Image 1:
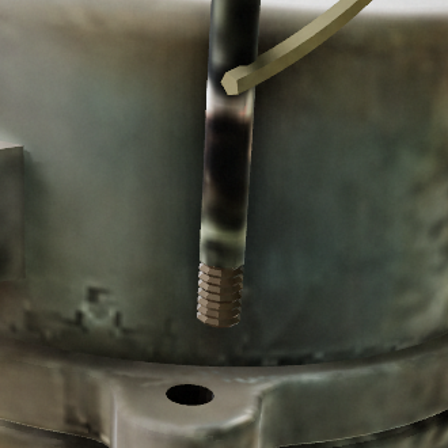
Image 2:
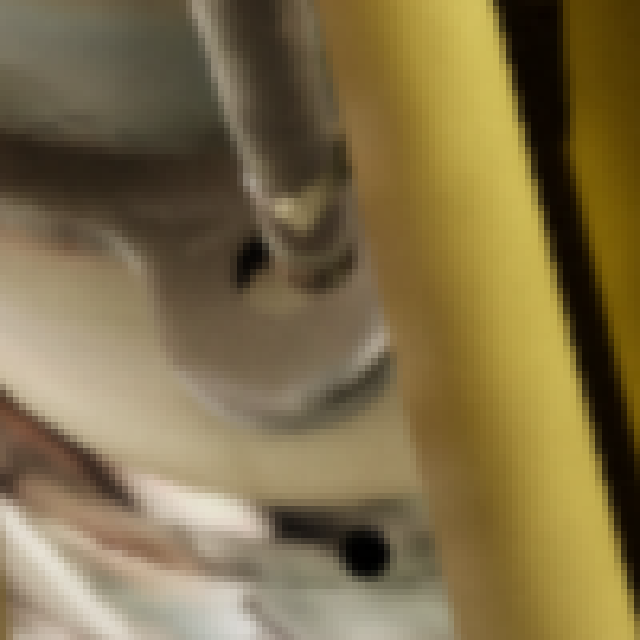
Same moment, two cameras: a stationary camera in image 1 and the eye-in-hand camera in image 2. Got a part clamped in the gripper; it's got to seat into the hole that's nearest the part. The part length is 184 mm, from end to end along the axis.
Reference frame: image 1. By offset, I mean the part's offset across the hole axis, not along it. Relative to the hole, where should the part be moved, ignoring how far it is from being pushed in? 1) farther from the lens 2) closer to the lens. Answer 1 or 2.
1
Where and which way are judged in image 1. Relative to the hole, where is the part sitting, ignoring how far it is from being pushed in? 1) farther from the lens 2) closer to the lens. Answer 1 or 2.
2
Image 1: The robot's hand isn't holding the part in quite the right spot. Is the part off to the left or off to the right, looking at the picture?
It's off to the right.
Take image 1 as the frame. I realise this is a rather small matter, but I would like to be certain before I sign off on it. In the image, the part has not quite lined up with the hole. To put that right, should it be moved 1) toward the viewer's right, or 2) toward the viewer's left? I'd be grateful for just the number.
2
